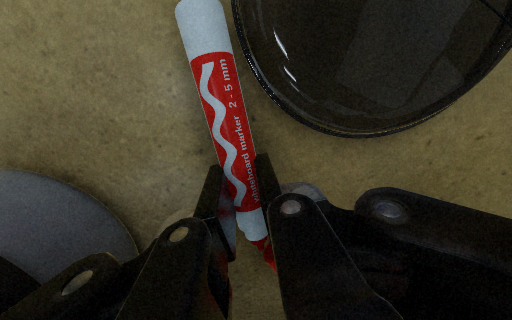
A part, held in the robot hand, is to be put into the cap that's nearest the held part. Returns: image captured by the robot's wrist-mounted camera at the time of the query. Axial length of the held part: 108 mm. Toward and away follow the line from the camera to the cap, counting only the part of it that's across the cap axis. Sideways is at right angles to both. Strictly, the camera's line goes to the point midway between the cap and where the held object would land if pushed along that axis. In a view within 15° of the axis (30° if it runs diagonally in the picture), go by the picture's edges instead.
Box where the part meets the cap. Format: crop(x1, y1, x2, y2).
crop(180, 170, 320, 310)
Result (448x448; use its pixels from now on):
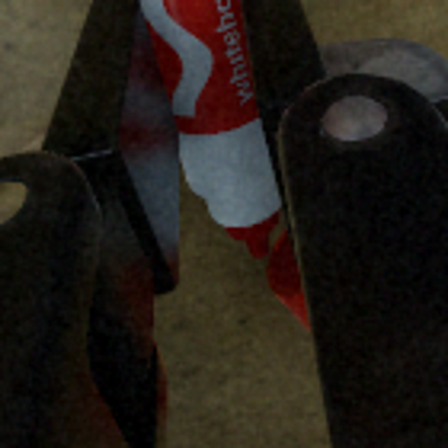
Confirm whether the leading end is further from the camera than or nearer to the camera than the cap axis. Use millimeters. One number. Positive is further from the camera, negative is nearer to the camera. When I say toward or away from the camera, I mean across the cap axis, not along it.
-5.4
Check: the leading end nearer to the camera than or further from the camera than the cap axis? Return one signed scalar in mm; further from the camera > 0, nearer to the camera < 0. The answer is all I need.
-5.4
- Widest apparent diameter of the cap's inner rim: 78 px
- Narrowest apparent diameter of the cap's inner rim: 48 px
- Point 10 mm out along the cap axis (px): [267, 216]
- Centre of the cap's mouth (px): [301, 251]
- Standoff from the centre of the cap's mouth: 10.2 mm
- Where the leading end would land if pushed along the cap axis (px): [298, 289]
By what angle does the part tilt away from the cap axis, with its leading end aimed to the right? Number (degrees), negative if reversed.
-24
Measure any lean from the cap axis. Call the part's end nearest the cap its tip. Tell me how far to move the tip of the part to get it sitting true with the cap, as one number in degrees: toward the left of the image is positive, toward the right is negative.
-24°
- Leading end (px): [260, 251]
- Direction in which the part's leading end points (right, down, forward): [0.22, 0.95, 0.23]
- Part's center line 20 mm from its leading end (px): [232, 144]
